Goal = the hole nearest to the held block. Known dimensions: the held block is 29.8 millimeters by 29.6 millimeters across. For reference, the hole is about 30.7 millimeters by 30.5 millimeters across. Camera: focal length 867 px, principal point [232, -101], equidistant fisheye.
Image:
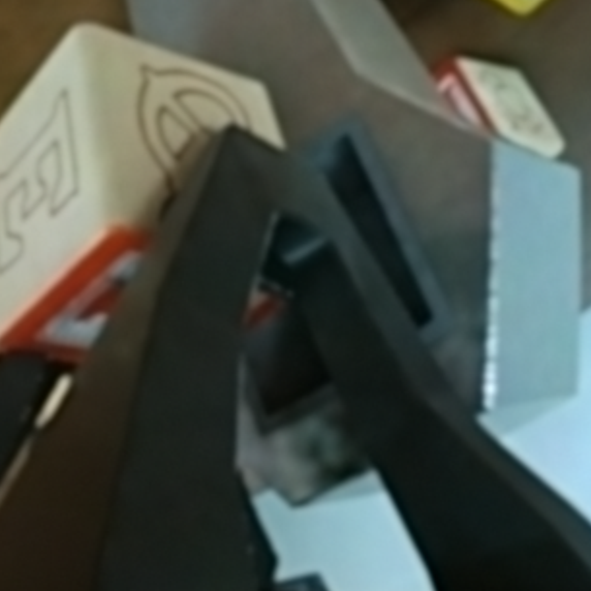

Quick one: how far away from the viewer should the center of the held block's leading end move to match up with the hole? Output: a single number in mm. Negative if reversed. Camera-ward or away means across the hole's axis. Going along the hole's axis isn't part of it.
-4.8

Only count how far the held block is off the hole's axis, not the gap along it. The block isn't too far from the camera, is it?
Yes, it is.

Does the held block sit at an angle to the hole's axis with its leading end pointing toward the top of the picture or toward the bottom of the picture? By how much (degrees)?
0.6° down

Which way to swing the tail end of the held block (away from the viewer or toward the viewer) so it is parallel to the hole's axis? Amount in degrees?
7.7° toward

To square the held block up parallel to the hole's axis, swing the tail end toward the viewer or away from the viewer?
Toward

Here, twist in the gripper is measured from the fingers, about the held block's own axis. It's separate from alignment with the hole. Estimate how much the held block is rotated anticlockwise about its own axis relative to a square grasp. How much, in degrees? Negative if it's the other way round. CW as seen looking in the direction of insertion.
1.0

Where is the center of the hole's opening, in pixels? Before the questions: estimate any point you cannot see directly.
[308, 277]

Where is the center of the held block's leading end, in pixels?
[228, 232]

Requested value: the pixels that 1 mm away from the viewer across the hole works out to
5.5

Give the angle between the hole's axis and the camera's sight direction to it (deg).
39.7

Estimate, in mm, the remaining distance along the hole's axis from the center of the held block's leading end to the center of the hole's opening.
12.3 mm

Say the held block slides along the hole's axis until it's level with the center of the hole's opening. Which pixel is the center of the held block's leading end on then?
[288, 243]
